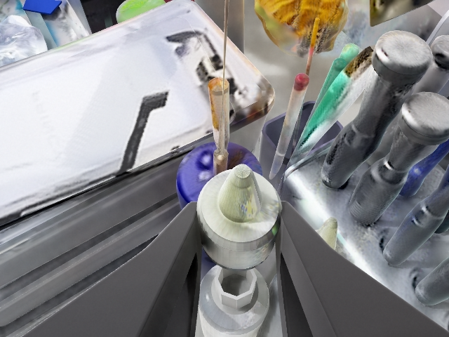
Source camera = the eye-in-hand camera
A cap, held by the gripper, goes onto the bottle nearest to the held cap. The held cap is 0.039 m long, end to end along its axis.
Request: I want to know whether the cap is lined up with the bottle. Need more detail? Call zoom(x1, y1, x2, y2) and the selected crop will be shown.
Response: zoom(140, 77, 400, 337)
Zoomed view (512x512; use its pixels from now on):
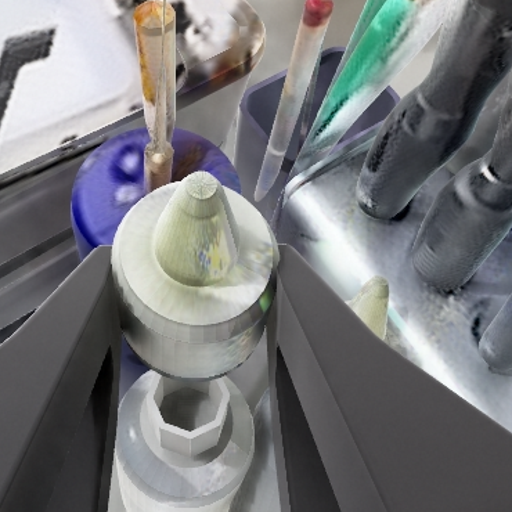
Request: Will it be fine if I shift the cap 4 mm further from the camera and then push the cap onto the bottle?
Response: Yes. It's already straight, so go ahead.
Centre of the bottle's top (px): [187, 396]
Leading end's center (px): [190, 309]
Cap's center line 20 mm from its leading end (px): [192, 254]
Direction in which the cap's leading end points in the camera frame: [0.02, 0.50, 0.86]
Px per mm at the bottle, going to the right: 4.6
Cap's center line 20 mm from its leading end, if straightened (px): [192, 252]
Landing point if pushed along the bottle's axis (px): [187, 413]
